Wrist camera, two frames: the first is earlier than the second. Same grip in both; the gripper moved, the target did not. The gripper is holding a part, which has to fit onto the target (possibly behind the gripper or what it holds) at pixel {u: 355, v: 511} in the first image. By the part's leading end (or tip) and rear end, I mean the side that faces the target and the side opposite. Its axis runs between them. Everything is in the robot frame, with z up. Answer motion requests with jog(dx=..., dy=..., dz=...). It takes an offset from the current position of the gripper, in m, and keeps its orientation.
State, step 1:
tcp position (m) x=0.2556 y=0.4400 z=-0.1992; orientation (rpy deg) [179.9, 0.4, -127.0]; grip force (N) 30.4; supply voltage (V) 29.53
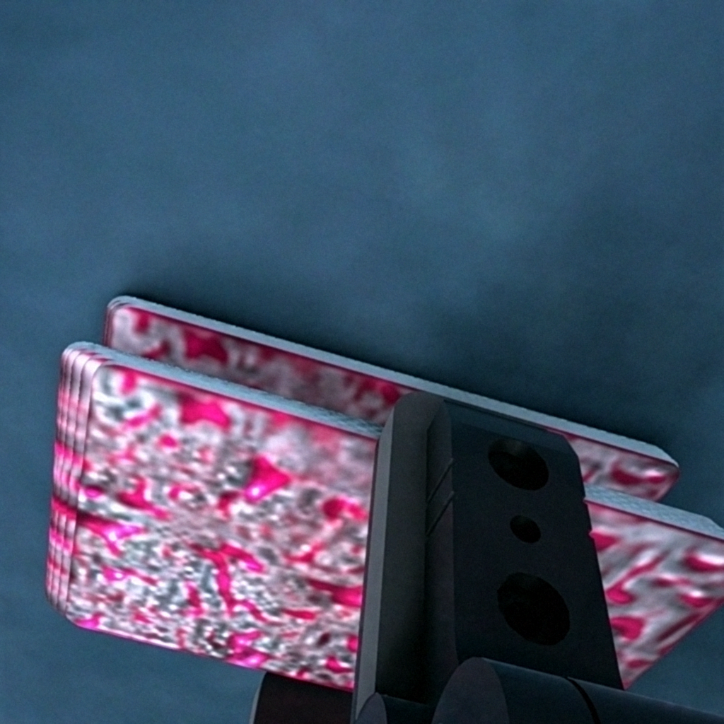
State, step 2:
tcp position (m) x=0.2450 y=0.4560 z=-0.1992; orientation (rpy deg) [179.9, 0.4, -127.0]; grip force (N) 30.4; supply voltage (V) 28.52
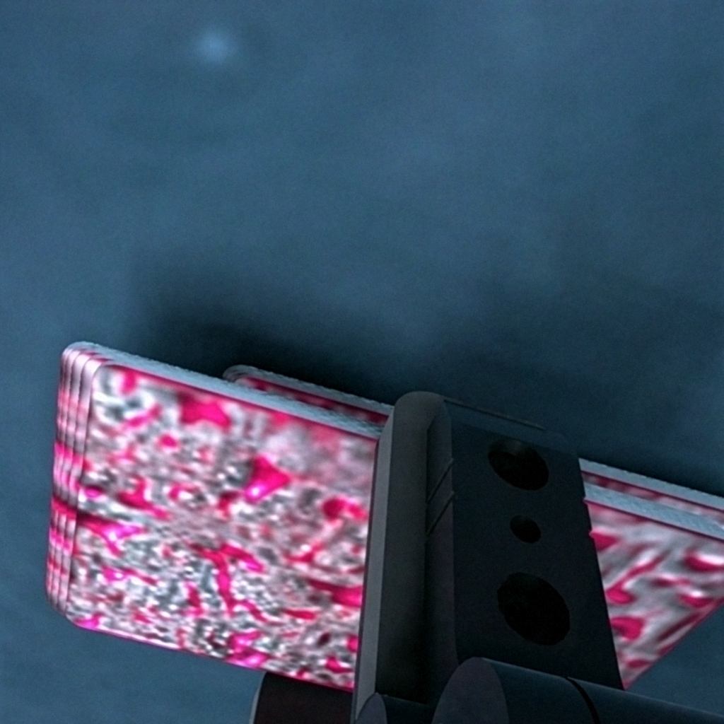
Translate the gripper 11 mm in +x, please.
jog(dx=0.0110, dy=0.0000, dz=0.0000)
